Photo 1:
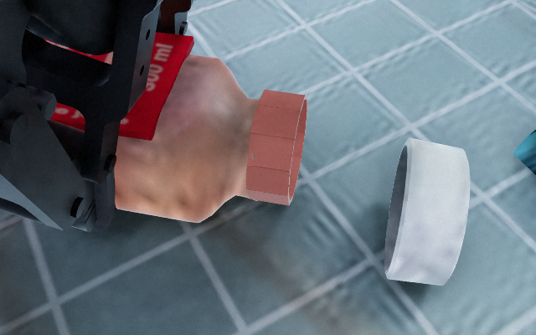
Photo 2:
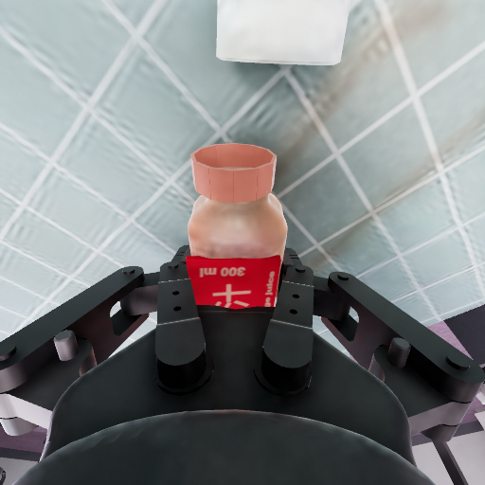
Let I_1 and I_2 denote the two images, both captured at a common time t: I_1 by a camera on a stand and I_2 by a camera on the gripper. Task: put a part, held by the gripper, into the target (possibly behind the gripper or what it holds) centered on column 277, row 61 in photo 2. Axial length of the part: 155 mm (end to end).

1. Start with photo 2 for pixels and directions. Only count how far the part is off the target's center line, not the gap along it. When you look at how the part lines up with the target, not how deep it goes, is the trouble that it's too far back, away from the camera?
No
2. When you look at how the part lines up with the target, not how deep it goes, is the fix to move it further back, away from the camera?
Yes
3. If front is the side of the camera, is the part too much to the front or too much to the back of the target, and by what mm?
Too much to the front, 2.7 mm.
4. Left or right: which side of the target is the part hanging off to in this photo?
left
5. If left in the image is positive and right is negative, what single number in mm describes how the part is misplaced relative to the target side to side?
+14.8 mm
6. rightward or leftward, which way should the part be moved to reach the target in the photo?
rightward
